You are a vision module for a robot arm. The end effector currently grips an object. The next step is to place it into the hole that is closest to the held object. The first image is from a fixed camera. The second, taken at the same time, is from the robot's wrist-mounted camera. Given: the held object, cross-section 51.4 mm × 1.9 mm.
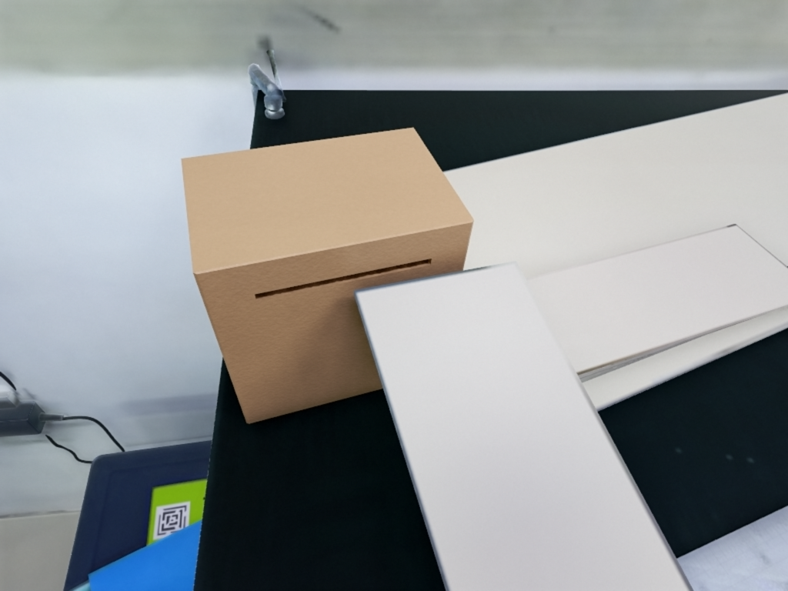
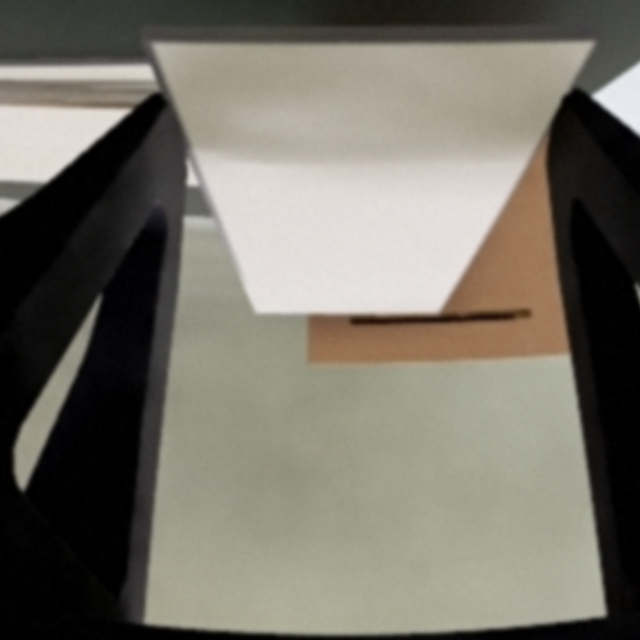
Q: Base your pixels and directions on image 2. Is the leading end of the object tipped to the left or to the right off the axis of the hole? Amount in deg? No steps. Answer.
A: Left, 1.0°

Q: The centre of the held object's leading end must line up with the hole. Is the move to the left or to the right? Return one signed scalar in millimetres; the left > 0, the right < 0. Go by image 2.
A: -26.7

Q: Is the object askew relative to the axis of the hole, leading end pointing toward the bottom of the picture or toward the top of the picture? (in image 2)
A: Down

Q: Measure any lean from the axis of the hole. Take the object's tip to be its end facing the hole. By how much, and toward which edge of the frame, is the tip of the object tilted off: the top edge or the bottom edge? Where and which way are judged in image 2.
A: 7.2° toward the bottom edge
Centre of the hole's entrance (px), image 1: [347, 278]
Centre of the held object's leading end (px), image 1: [437, 275]
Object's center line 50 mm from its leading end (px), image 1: [504, 433]
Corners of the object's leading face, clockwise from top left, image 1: [354, 290], [515, 258], [513, 262], [353, 294]
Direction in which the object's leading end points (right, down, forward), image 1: [-0.29, -0.80, 0.52]
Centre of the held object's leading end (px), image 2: [347, 311]
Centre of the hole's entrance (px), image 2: [441, 317]
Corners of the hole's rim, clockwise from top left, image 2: [349, 314], [530, 308], [531, 317], [350, 324]
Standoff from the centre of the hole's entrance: 4.2 mm
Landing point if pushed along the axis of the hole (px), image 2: [347, 312]
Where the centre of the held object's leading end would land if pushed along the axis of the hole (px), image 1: [432, 266]

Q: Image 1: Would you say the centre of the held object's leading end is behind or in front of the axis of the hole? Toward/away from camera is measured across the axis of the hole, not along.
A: Behind

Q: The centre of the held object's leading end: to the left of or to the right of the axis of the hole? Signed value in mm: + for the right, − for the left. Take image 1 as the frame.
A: 24.5

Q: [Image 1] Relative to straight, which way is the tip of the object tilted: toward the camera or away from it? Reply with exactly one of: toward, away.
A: toward

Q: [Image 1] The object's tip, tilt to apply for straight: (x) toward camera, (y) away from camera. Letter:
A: y
